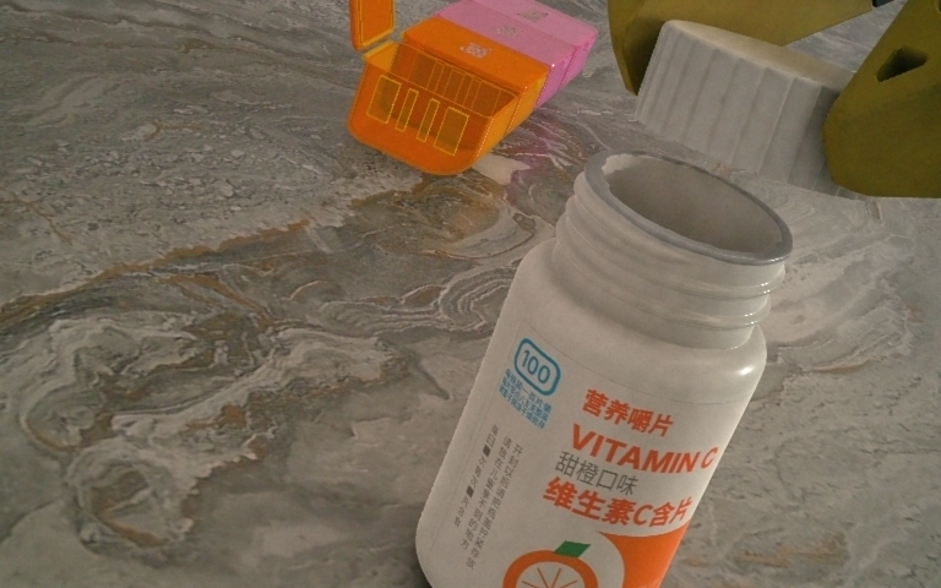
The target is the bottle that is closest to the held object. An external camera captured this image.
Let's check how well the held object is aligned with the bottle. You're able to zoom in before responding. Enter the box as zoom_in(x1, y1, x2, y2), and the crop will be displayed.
zoom_in(451, 0, 941, 490)
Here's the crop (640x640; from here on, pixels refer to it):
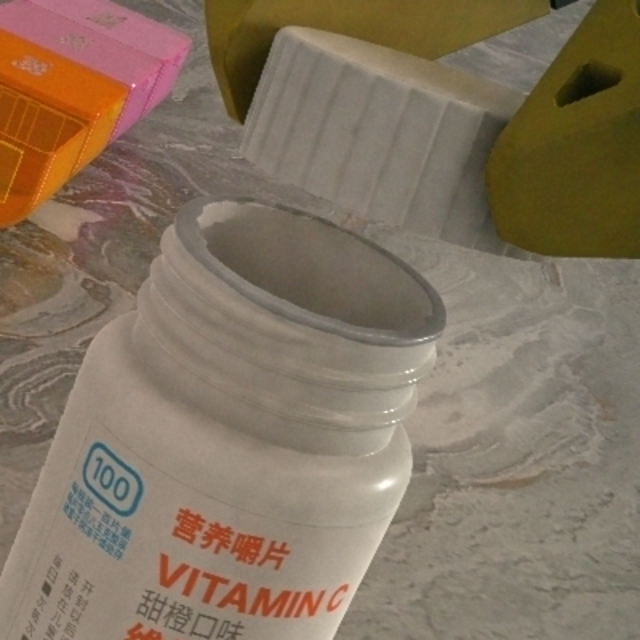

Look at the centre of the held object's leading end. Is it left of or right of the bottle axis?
right

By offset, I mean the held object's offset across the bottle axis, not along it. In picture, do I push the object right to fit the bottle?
No

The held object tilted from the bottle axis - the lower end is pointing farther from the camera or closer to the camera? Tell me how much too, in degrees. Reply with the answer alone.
closer, 10°

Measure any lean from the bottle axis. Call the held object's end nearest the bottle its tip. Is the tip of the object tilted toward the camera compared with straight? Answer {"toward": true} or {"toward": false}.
{"toward": true}

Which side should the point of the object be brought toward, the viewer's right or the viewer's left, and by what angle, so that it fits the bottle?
The viewer's left, 4°

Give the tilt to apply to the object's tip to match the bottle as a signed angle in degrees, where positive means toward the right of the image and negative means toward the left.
-4°
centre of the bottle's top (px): [313, 263]
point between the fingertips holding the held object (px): [356, 150]
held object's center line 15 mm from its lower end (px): [444, 81]
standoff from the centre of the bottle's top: 11.1 mm
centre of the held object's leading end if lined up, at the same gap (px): [348, 182]
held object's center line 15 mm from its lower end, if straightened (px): [451, 87]
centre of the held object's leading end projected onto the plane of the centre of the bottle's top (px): [365, 280]
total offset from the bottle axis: 6.7 mm
